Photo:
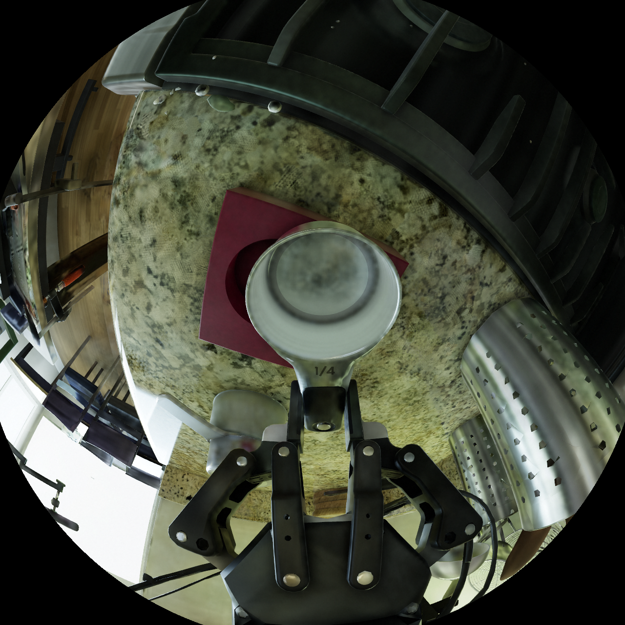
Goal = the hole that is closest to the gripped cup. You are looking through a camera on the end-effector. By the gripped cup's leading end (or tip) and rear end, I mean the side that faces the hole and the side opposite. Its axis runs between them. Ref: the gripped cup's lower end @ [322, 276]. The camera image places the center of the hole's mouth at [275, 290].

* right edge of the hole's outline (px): [327, 296]
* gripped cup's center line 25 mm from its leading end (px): [324, 306]
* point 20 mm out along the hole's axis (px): [270, 310]
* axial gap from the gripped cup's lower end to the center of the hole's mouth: 11.6 mm
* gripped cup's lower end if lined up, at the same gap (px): [272, 301]

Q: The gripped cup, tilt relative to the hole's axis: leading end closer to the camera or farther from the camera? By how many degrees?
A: closer, 1.3 degrees

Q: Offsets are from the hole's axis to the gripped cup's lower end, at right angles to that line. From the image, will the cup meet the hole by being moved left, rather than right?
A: Yes

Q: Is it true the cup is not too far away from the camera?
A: Yes

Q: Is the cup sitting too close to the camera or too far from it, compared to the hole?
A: Too close
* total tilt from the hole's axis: 1.5 degrees
